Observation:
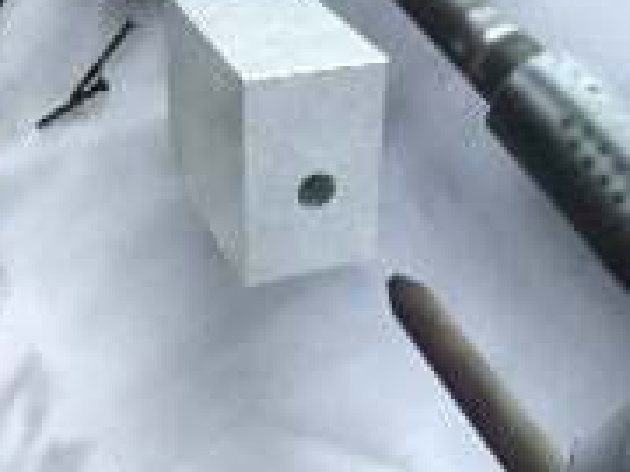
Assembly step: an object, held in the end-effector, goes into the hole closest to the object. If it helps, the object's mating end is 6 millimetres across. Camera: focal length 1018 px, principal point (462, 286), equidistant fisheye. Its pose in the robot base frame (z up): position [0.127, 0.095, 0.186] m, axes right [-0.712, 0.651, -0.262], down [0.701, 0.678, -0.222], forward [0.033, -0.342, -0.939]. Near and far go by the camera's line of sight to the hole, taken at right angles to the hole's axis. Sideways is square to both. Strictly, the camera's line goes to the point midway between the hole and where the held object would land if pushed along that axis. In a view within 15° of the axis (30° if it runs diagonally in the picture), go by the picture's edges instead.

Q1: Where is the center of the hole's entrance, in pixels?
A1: (316, 190)
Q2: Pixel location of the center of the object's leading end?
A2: (396, 282)
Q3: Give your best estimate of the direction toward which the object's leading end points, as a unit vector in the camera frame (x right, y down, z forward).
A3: [-0.42, -0.49, 0.76]
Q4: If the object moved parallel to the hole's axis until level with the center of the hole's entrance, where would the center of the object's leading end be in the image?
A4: (306, 175)
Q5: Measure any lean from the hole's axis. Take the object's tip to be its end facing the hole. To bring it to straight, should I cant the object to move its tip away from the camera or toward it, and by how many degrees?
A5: Tip toward the camera, 6°
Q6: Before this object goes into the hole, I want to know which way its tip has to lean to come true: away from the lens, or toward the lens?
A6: Toward the lens
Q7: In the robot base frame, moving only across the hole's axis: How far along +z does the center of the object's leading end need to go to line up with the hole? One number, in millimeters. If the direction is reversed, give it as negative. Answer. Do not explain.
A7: -3.4
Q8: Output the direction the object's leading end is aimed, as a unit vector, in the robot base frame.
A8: [-0.02, -0.87, -0.50]
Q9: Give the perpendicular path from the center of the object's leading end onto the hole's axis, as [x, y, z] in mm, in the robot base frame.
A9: [0.8, 1.5, -3.4]
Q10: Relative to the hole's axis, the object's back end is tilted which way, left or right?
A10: Left
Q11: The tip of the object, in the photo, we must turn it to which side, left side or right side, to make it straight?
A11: left
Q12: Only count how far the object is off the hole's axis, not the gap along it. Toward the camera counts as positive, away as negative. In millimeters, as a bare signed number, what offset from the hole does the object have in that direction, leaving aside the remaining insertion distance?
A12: 3.8
